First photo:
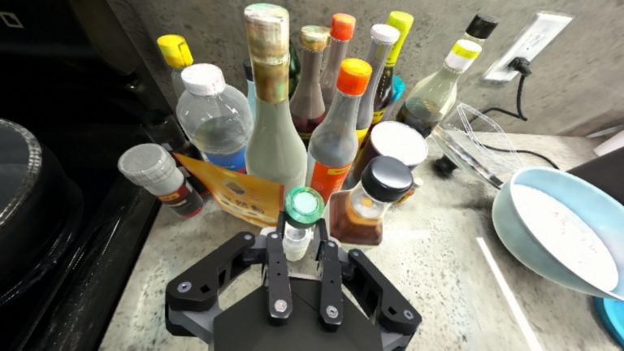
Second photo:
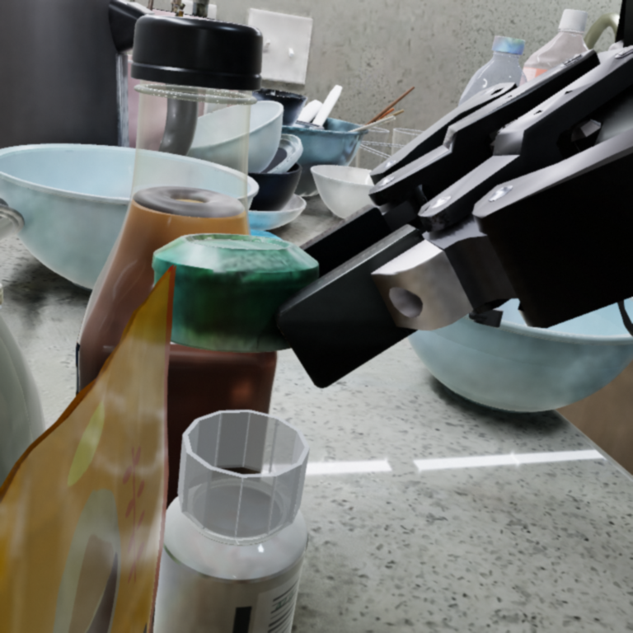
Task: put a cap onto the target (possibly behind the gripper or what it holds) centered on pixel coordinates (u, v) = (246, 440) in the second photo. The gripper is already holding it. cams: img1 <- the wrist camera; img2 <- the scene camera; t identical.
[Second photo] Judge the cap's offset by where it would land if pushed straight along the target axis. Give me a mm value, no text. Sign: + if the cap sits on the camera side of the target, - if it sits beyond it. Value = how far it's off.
-1

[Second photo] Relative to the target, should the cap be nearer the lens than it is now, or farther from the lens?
Nearer

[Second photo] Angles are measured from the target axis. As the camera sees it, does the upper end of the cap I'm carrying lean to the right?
No

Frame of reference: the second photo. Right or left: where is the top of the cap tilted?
left

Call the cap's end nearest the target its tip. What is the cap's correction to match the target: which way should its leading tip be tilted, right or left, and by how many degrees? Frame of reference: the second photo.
Left, 4 degrees

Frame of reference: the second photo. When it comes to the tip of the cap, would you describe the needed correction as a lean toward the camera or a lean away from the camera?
Away

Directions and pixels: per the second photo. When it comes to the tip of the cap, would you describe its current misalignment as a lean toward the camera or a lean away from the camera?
Toward

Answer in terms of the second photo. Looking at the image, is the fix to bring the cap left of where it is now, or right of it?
The fix is to bring it right.
